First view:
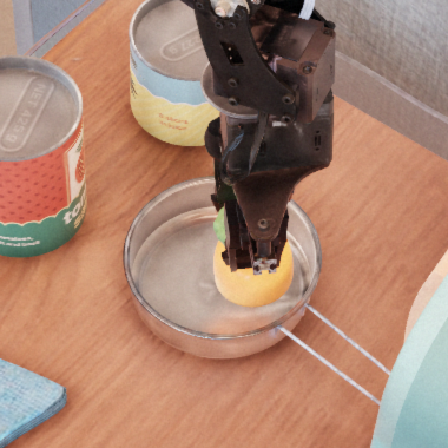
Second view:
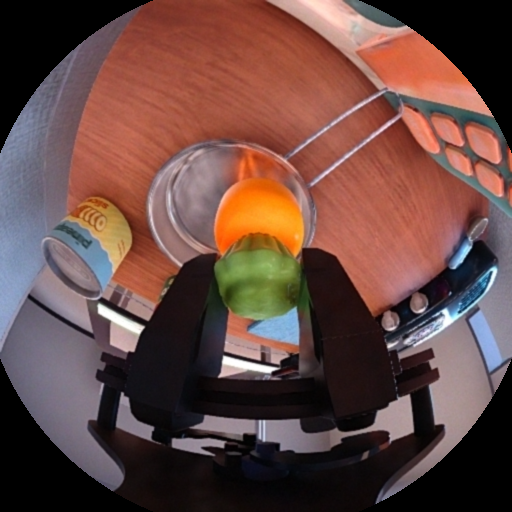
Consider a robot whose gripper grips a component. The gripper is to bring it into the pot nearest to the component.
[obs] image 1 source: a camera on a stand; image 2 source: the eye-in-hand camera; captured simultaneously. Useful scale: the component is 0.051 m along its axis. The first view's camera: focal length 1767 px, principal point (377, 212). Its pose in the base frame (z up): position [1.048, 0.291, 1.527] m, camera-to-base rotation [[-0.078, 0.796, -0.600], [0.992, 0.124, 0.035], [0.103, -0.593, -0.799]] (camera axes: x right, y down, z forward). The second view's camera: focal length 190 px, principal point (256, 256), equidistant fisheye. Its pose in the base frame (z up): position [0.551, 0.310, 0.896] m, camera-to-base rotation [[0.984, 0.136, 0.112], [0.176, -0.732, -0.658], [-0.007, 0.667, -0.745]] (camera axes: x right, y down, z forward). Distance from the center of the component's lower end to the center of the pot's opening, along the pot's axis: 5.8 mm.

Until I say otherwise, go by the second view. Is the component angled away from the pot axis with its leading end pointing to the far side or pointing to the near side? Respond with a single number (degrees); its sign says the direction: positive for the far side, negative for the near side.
-5

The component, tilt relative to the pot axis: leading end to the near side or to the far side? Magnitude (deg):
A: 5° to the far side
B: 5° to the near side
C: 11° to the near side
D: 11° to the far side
B

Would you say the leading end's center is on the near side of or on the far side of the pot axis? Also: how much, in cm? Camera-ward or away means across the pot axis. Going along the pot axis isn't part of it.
Near side, 1.64 cm

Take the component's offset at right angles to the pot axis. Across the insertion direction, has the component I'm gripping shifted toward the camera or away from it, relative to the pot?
It has shifted toward the camera.
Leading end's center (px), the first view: (254, 275)
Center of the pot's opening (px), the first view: (223, 253)
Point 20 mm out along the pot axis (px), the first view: (224, 230)
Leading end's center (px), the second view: (259, 212)
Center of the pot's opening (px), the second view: (227, 229)
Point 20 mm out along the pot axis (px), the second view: (222, 253)
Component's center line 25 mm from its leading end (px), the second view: (258, 248)
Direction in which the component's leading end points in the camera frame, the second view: [0.02, -0.72, 0.69]
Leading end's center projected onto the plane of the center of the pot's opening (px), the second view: (259, 207)
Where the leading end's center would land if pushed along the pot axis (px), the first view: (253, 282)
